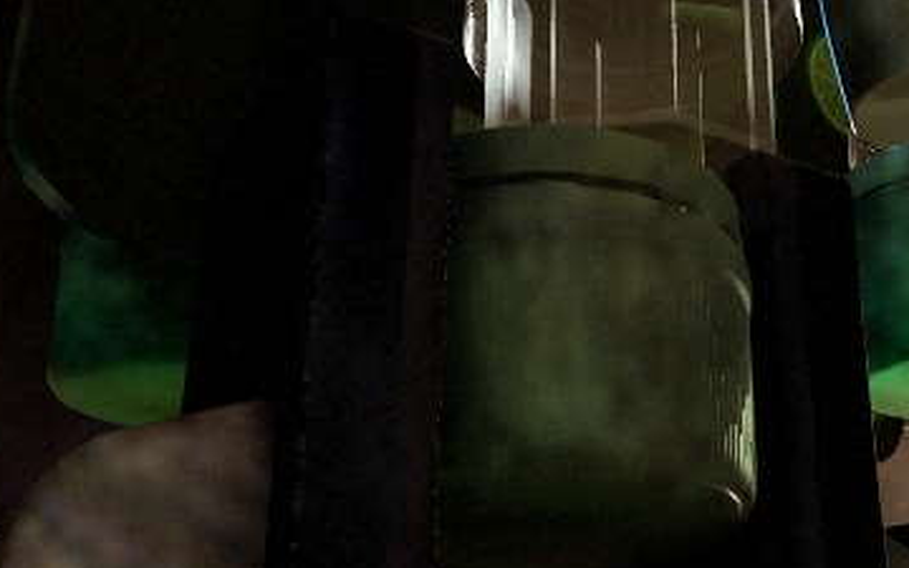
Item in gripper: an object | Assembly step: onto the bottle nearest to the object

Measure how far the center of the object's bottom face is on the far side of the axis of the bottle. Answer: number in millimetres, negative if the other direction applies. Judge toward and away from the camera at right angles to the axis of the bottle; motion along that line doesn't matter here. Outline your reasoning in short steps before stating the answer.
Leading end at (546, 223), bottle at (634, 179)
Gap along the axis ≈ 4.9 mm
Pushed straight on, it lands at (547, 156)
Its miss has a component of 23.0 px to the near side
Scale that way ≈ 6.55 px/mm
Offset = 23.0 / 6.55 = 3.5 mm
Final answer: -3.5

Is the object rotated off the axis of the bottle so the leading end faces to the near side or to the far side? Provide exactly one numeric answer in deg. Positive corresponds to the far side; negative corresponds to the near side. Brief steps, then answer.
Leading end at (546, 223)
20 mm back along its center line: (545, 524)
If it were straight, that would be at (542, 530)
The difference has a component of 5.2 px to the near side
At about 3.76 px/mm, that's 5.2 / 3.76 = 1.4 mm
Its tail end leans asin(1.4 / 20) = 4° that way, so its leading end points to the far side
Final answer: 4
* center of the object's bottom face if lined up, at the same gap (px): (635, 245)
